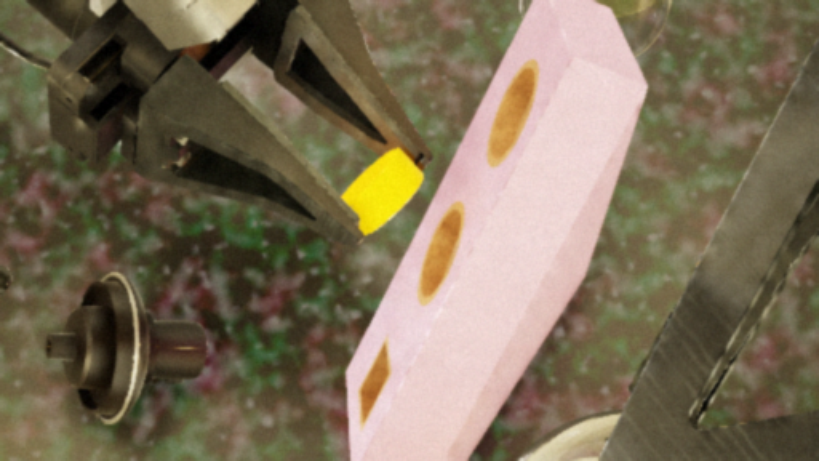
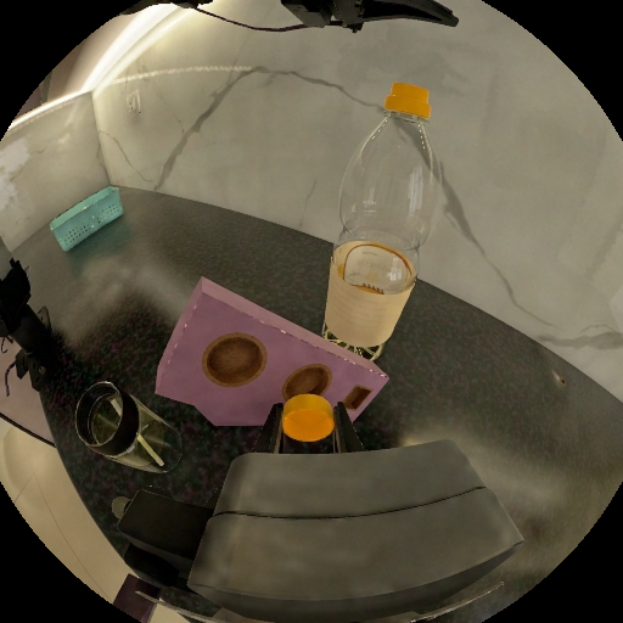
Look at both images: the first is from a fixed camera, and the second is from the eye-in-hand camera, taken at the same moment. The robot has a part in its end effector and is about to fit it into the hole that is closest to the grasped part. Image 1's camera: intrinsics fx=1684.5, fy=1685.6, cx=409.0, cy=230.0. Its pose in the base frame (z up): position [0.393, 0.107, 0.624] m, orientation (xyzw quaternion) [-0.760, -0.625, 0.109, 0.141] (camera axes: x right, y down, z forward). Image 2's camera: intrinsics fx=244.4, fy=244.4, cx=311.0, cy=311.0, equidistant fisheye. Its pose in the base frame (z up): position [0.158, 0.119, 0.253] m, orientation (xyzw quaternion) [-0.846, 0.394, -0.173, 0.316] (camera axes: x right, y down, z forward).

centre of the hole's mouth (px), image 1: (440,253)
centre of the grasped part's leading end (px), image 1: (393,206)
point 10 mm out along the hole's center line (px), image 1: (412,242)
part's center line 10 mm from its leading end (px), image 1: (372,184)
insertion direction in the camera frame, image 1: [0.91, 0.34, 0.24]
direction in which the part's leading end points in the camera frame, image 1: [0.68, 0.71, 0.19]
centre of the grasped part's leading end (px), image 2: (307,410)
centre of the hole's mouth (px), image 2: (307,385)
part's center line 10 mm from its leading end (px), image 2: (307,422)
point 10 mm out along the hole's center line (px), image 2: (314,395)
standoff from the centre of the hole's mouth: 20 mm
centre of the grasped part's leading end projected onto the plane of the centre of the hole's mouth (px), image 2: (295,388)
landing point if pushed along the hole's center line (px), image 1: (449,227)
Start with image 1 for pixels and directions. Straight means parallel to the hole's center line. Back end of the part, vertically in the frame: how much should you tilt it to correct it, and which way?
25°, down
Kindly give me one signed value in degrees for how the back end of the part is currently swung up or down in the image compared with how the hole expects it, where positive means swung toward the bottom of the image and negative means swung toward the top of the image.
-25°
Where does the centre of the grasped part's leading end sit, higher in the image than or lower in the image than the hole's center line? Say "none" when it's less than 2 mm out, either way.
higher
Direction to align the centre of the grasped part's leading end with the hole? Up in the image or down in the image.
down
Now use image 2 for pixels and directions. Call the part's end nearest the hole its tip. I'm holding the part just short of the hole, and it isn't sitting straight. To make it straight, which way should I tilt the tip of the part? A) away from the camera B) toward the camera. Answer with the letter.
B
